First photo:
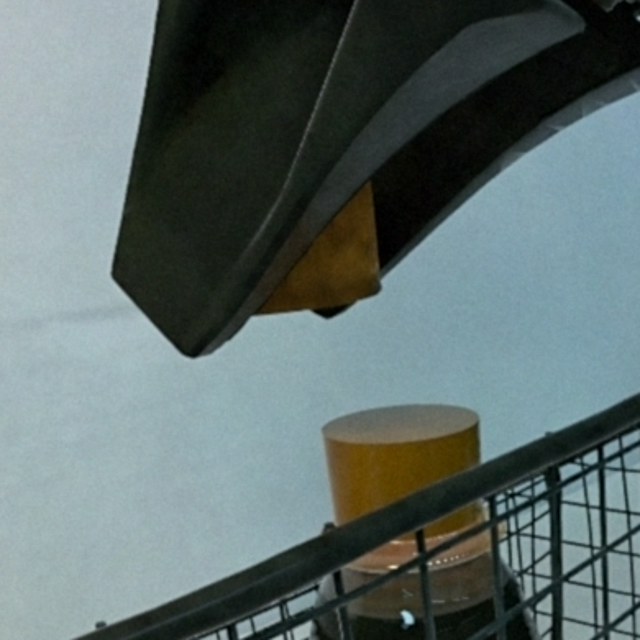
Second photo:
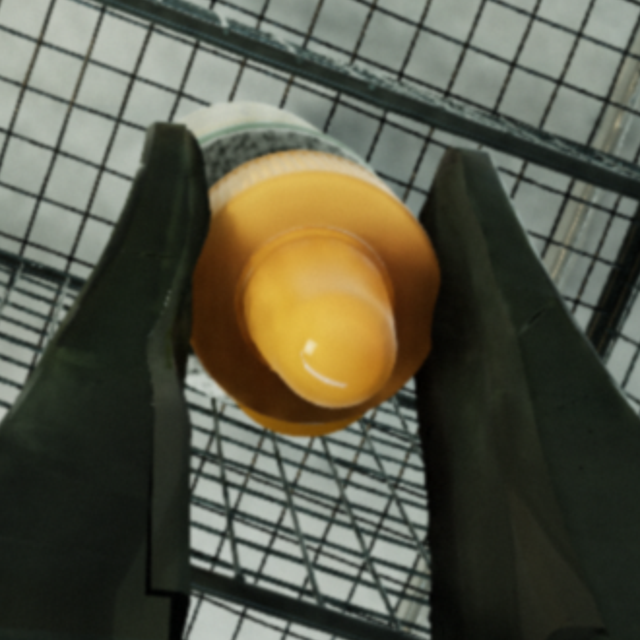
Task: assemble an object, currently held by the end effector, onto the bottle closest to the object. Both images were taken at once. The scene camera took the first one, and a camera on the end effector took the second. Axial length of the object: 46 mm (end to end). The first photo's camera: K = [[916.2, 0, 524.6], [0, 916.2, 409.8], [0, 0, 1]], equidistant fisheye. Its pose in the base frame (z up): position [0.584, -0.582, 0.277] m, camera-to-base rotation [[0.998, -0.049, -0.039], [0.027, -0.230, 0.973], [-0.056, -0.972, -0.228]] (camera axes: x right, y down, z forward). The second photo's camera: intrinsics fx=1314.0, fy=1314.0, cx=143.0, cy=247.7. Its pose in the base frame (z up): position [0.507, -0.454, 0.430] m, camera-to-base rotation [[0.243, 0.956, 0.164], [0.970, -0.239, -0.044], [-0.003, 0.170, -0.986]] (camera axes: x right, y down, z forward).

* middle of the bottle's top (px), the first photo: (400, 422)
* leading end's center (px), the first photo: (285, 301)
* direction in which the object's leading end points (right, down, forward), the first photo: [0.06, 0.97, 0.25]
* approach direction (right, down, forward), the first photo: [0.06, 0.97, 0.23]
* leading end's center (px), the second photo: (298, 269)
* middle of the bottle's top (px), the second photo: (306, 354)
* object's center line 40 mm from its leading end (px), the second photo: (334, 345)
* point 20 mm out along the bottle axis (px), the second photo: (324, 392)
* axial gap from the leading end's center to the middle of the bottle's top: 20.3 mm
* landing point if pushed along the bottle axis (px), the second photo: (282, 243)
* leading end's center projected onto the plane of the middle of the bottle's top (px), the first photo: (298, 426)
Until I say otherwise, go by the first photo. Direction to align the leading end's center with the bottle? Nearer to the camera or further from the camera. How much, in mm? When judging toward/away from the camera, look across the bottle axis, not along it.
nearer, 4.2 mm
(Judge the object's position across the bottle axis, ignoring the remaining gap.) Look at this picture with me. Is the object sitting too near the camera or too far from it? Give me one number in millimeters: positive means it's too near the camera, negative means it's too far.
-4.2 mm
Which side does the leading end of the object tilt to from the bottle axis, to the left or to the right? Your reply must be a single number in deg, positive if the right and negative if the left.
0.7
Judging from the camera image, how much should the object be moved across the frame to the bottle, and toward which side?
16.3 mm toward the right
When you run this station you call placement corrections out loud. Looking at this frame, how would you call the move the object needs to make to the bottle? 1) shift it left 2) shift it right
2
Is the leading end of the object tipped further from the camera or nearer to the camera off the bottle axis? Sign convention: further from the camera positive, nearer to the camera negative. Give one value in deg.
1.2
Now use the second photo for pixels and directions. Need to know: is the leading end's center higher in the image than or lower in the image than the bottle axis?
higher
